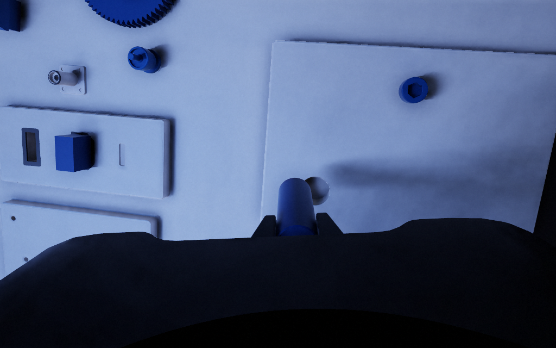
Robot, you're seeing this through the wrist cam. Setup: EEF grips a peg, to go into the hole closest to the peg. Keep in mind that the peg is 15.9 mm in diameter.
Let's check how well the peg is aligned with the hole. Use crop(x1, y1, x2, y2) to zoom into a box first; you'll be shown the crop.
crop(250, 130, 400, 280)
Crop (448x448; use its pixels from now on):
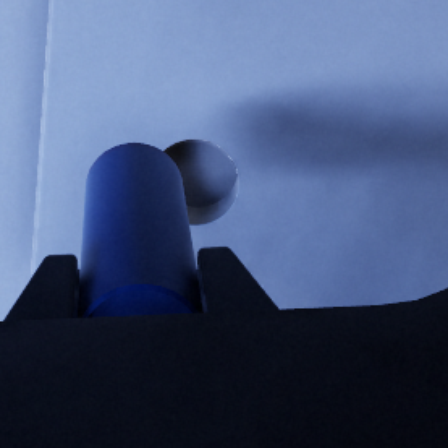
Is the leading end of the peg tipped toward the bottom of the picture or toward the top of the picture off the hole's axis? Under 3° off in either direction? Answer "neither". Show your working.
Leading end at [133, 187]
30 mm back along its center line: [137, 271]
If it were straight, that would be at [112, 237]
The difference has a component of 34.3 px toward the bottom of the picture
At about 7.09 px/mm, that's 34.3 / 7.09 = 4.8 mm
Its rear end leans asin(4.8 / 30) = 9° that way, so its leading end points toward the top of the picture
Final answer: up
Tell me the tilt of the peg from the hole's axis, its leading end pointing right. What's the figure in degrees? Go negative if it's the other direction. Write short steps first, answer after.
Leading end at [133, 187]
30 mm back along its center line: [137, 271]
If it were straight, that would be at [112, 237]
The difference has a component of 25.5 px right
At about 7.31 px/mm, that's 25.5 / 7.31 = 3.5 mm
Its rear end leans asin(3.5 / 30) = 7° that way, so its leading end points left
Final answer: -7
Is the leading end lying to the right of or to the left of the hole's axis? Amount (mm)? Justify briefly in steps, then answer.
Leading end at [133, 187], hole at [194, 182]
Gap along the axis ≈ 31.8 mm
Pushed straight in, it lands at [150, 149]
Its miss has a component of 44.6 px left
Scale that way ≈ 5.18 px/mm
Offset = 44.6 / 5.18 = 8.6 mm
Final answer: 8.6 mm left
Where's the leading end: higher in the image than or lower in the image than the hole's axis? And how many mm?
6.2 mm higher
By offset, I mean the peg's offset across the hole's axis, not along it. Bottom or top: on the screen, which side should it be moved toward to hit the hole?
bottom
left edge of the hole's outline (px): [150, 181]
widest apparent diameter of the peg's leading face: 97 px
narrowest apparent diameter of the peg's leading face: 89 px
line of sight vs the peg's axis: 23°
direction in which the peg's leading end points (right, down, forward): [0.03, -0.33, 0.94]
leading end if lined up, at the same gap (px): [186, 226]
